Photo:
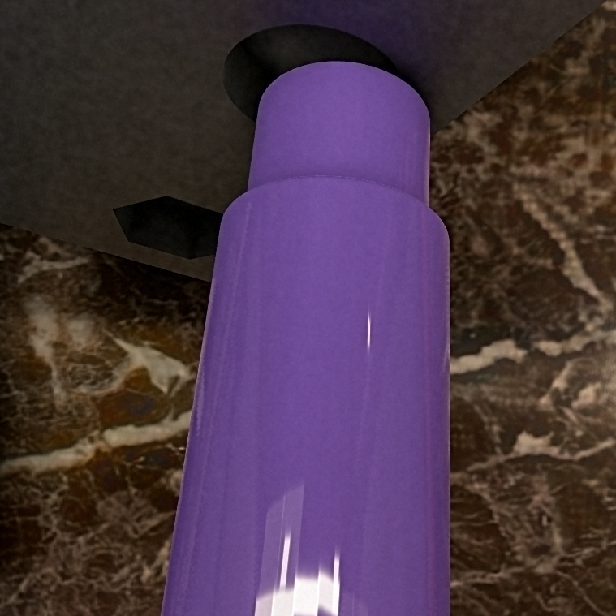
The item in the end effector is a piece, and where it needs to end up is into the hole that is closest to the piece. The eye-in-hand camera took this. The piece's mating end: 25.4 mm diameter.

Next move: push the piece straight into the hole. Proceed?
Not yet. Shift the piece 4.9 mm to the left and 3.3 mm nearer to the camera. Then guide it straight in.
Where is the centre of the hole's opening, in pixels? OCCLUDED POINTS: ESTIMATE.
(313, 88)
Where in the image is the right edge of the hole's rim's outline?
(402, 98)
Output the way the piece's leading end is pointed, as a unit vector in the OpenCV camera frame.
[0.03, -0.92, 0.40]
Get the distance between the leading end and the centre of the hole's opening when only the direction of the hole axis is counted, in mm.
1.5
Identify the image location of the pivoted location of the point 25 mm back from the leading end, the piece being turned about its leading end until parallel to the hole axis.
(333, 266)
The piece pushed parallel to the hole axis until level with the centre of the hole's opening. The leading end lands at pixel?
(345, 106)
